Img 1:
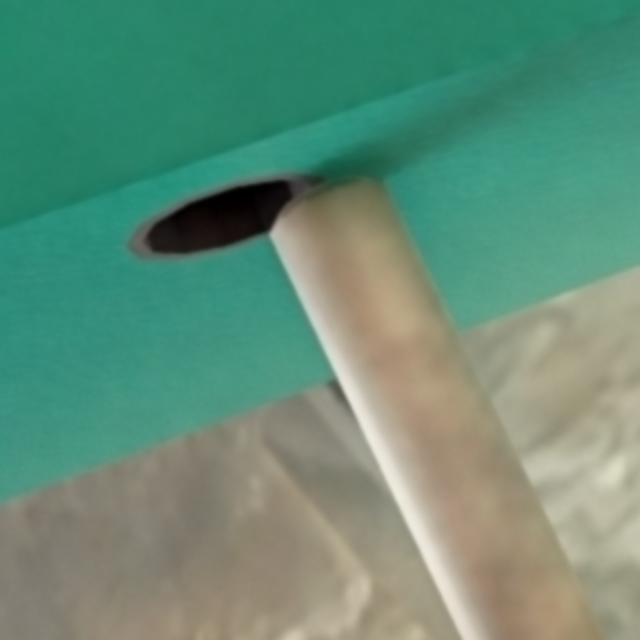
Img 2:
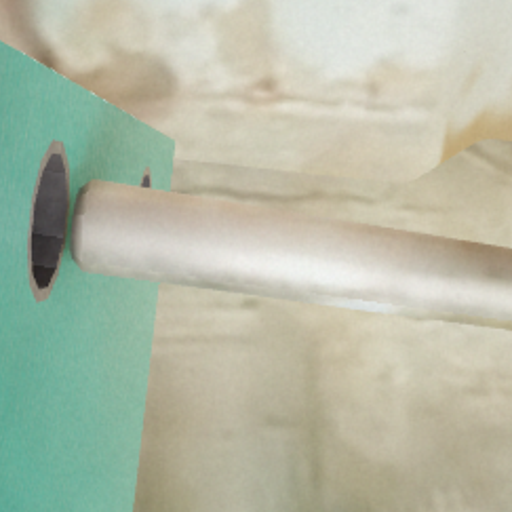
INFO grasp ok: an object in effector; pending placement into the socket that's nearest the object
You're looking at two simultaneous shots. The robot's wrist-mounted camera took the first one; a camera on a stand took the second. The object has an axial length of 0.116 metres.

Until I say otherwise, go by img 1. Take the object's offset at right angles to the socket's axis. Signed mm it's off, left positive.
-7 mm
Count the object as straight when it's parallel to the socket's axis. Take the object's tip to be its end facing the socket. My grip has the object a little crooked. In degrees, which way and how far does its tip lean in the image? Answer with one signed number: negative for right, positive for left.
4°
